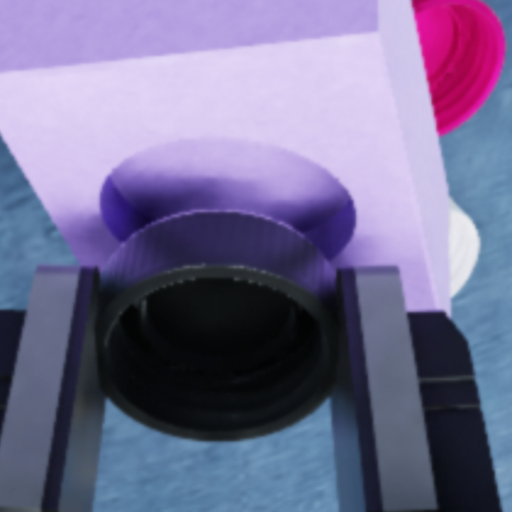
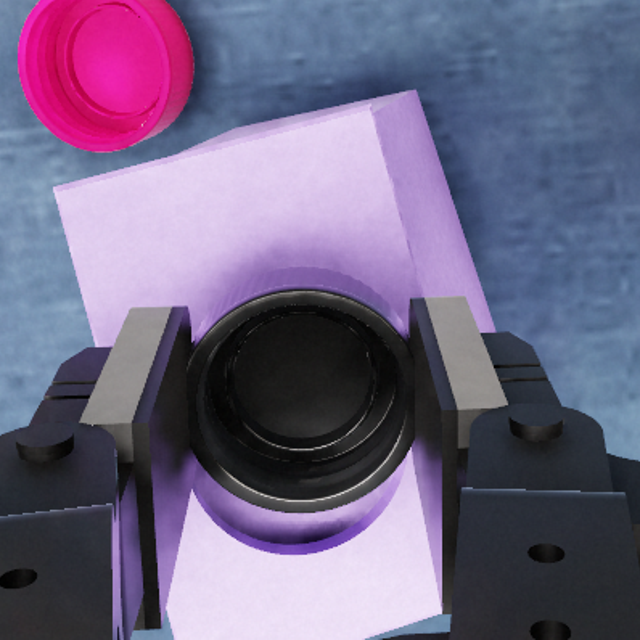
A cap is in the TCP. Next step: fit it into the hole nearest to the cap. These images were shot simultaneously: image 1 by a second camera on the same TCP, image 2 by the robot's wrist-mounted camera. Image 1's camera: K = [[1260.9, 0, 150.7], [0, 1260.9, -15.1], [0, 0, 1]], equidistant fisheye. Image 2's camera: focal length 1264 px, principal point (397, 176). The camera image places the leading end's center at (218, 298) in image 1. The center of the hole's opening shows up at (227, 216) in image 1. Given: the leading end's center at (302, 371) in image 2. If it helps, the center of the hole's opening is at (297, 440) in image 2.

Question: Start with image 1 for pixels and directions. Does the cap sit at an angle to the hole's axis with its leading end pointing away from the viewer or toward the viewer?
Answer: Away
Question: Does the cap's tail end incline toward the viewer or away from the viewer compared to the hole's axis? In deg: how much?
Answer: 17° toward
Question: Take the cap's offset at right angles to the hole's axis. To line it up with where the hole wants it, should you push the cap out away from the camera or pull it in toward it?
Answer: Pull in
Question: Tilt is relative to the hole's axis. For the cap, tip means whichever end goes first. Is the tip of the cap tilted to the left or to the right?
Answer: The tip is tilted to the left.
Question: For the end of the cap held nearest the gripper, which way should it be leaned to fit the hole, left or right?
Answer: left
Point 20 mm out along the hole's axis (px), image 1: (211, 369)
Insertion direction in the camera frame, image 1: [0.12, -0.71, 0.69]
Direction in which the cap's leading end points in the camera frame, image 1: [0.06, -0.48, 0.87]
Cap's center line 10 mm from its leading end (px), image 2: (302, 402)
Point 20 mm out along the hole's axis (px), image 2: (307, 465)
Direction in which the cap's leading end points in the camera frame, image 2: [-0.07, -0.23, 0.97]
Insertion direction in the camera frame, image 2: [-0.14, 0.06, 0.99]
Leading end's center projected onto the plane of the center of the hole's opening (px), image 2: (299, 367)
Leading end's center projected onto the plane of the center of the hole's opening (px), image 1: (222, 259)
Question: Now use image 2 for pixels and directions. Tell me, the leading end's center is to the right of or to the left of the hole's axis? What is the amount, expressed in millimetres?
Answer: 0.3 mm right
